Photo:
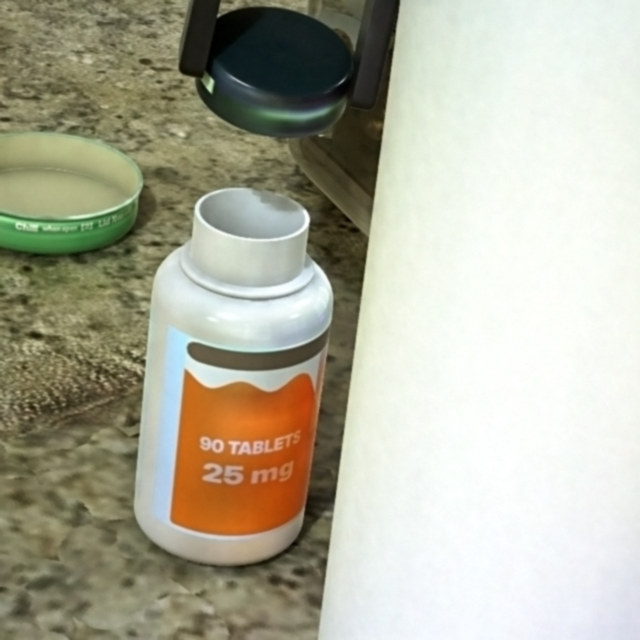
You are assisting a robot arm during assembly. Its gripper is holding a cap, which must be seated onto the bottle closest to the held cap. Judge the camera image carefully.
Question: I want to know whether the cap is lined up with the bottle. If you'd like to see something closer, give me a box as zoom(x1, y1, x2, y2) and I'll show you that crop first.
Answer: zoom(150, 0, 460, 310)
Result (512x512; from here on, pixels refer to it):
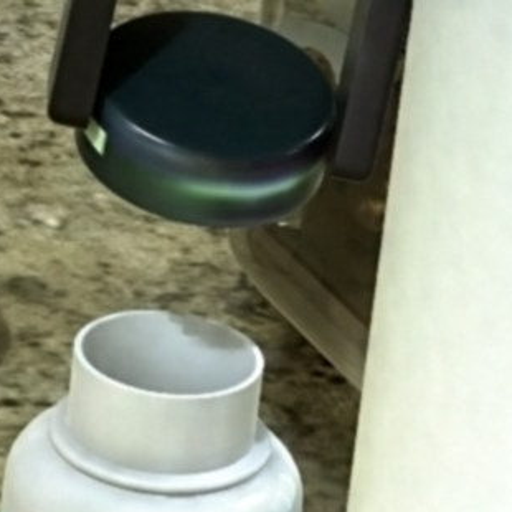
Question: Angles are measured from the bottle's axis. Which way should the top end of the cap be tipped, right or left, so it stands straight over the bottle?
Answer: It should be tipped left.
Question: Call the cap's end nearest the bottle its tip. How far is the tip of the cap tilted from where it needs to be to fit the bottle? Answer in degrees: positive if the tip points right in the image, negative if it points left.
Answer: -4°
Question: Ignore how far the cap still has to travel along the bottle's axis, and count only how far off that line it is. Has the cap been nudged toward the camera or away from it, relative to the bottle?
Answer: Toward it
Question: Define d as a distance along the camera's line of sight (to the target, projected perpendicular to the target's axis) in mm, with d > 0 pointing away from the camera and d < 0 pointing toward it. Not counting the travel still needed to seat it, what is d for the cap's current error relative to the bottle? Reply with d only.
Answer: -3.0
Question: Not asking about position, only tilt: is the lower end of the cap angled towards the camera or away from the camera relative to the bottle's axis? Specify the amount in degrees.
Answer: 13° away
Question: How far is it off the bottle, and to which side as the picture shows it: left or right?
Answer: 1.1 mm to the right
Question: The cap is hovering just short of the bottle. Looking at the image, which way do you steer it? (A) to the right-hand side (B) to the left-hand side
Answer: B
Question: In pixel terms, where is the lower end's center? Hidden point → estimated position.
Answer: (199, 149)
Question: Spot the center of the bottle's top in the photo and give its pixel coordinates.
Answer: (169, 353)
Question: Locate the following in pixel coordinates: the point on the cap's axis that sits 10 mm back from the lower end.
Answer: (209, 99)
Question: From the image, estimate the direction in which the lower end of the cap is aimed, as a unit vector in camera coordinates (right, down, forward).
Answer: [-0.19, 0.72, 0.67]
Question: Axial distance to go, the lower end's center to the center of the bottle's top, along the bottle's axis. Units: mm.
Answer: 38.1 mm
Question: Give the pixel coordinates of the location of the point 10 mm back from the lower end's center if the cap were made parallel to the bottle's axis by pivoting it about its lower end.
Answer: (205, 91)
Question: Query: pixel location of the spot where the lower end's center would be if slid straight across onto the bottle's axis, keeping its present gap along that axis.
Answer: (193, 141)
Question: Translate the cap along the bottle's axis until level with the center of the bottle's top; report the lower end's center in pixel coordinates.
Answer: (174, 362)
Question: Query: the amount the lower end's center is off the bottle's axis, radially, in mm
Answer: 3.2
